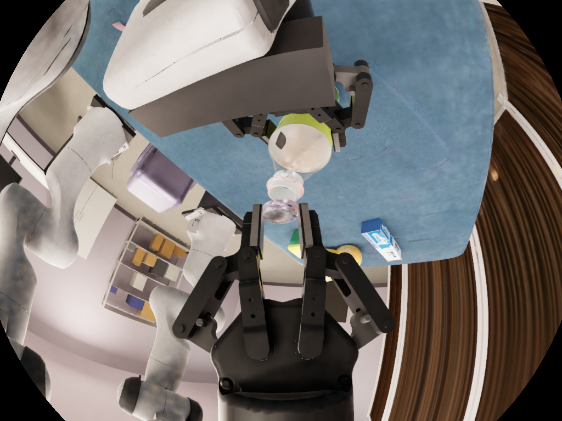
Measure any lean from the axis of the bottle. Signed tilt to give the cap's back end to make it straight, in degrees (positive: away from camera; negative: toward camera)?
-3°

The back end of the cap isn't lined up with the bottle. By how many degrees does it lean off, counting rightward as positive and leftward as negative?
+15°

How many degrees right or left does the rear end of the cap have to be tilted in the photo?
15° left.

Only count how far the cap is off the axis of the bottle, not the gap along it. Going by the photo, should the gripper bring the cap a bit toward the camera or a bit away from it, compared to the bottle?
A bit toward the camera, 3.8 mm.

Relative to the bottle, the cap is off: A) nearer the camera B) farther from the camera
B
